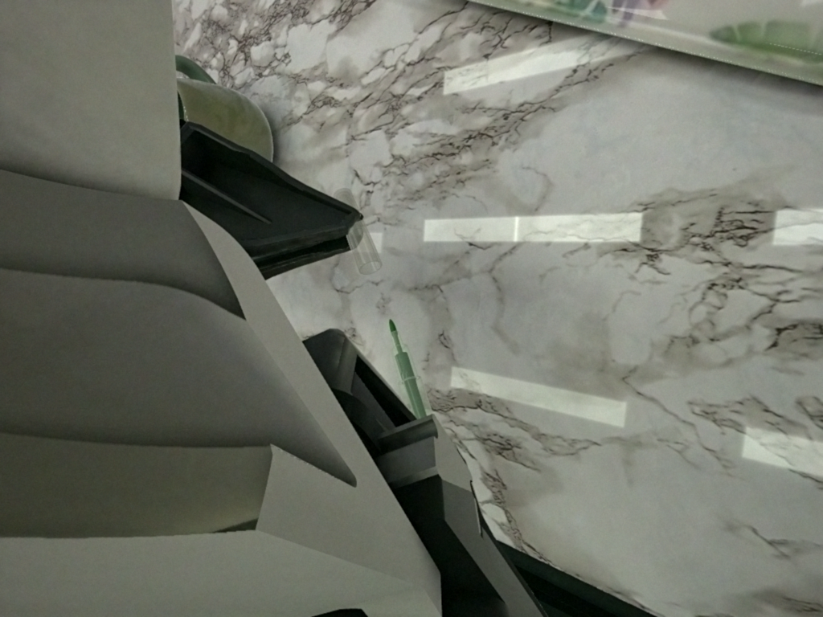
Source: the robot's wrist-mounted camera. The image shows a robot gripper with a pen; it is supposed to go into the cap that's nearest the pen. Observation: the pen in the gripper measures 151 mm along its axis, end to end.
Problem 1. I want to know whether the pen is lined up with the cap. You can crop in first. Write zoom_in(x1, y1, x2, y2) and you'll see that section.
zoom_in(300, 210, 470, 380)
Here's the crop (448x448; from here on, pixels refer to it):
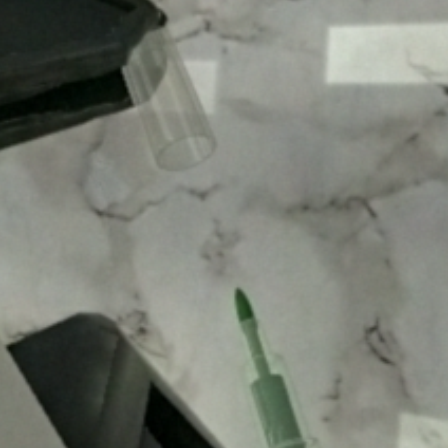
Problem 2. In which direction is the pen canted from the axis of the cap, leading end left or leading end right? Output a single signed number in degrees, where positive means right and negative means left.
4
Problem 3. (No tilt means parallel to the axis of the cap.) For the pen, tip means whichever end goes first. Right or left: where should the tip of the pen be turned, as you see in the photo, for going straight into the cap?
left
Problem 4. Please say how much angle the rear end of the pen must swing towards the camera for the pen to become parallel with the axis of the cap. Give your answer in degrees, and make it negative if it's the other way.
0
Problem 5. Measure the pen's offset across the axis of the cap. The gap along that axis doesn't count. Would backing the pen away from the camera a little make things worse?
Yes
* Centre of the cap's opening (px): (186, 152)
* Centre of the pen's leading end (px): (237, 287)
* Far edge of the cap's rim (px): (191, 164)
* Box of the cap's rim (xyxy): [160, 136, 211, 168]
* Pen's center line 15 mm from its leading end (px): (264, 375)
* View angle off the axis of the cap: 60 degrees
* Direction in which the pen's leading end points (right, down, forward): [-0.29, -0.87, 0.39]
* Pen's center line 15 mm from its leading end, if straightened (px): (270, 372)
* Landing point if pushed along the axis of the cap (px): (191, 171)
